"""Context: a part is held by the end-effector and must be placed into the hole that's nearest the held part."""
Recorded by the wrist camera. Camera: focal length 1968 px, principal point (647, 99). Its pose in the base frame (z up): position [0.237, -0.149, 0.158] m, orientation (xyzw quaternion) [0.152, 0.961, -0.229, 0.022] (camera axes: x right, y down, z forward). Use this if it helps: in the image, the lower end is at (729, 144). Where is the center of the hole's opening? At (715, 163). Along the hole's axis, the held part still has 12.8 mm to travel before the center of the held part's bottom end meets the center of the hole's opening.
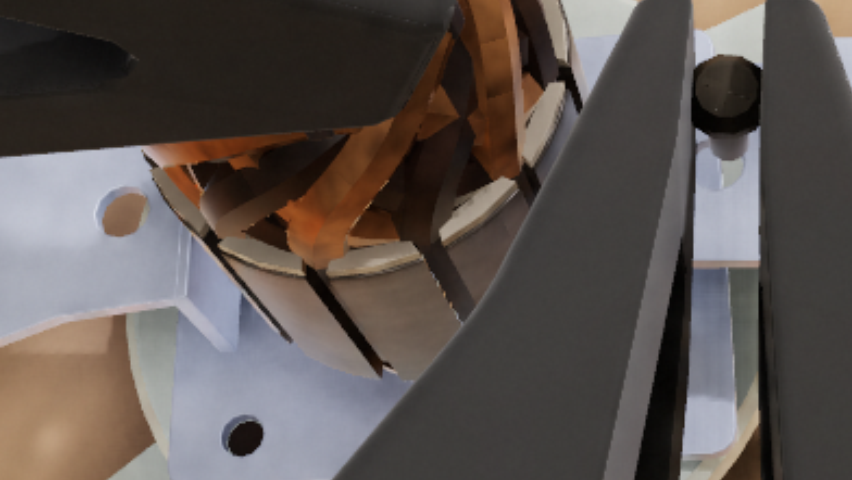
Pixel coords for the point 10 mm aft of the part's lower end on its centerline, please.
(726, 87)
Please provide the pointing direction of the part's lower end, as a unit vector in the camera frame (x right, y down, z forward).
[0.06, 0.38, 0.92]
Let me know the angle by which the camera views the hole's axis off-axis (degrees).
24
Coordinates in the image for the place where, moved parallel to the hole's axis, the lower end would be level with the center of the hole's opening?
(742, 216)
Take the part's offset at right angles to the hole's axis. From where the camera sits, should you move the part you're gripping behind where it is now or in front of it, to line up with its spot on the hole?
Behind
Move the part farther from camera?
Yes
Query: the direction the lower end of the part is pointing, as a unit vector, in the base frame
[0.04, -0.07, -1.00]
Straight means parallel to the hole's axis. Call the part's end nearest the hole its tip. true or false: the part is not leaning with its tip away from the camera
false
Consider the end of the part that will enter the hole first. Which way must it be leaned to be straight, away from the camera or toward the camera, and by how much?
Toward the camera, 4°
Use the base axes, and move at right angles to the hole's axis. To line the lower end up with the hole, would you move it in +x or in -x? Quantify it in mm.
0.6 mm +x
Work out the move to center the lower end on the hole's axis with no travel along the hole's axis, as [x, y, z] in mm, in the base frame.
[0.6, -4.8, 0.0]
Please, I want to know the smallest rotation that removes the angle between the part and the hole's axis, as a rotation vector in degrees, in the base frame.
[4, 2, 0]
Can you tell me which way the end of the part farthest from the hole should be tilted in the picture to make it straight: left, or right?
Left
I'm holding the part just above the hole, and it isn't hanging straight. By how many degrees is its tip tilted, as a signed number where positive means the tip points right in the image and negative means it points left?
-3°
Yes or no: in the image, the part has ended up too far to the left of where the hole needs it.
No
